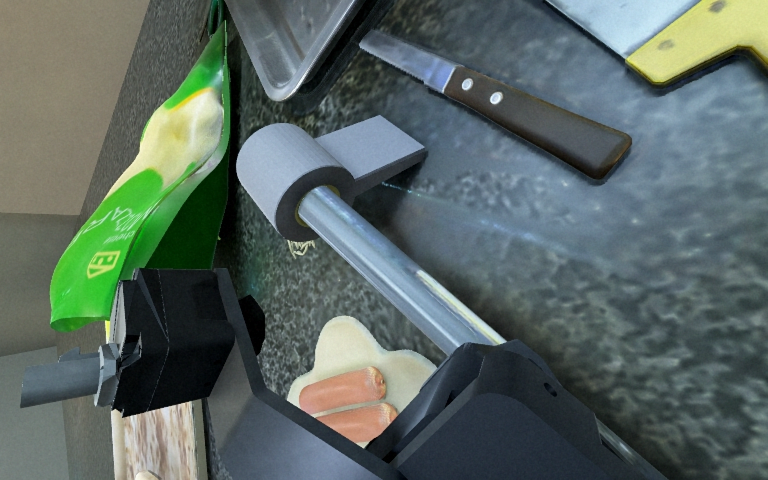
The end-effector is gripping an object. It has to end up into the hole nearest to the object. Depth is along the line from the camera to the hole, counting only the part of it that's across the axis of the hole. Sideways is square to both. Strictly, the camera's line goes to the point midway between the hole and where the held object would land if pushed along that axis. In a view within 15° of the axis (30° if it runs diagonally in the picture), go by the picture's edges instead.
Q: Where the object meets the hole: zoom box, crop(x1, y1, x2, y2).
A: crop(210, 140, 410, 340)
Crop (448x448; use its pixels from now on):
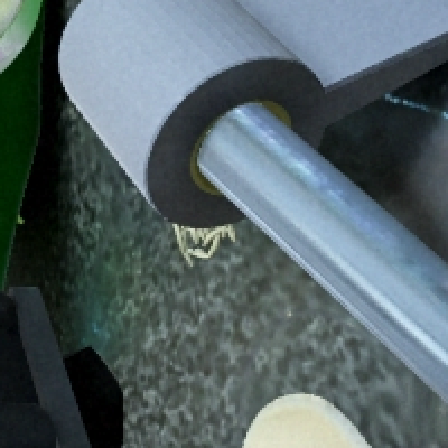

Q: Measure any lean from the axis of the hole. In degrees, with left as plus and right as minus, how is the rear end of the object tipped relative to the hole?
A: -5°

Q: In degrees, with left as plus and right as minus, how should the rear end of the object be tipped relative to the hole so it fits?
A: +5°
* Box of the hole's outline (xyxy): [195, 104, 287, 191]
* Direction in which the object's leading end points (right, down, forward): [-0.72, -0.62, 0.30]
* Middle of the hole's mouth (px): [243, 149]

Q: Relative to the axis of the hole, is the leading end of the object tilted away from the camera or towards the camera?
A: Towards

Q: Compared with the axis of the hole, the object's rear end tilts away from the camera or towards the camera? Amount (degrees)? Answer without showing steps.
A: 10 degrees away
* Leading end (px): [233, 140]
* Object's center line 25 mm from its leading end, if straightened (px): [287, 199]
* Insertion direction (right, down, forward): [-0.62, -0.62, 0.47]
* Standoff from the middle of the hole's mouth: 3 mm

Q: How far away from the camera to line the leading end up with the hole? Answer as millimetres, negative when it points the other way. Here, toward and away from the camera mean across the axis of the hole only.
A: 9
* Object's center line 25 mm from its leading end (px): [300, 200]
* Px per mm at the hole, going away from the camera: 2.5
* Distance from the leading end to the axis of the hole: 9 mm
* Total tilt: 11 degrees
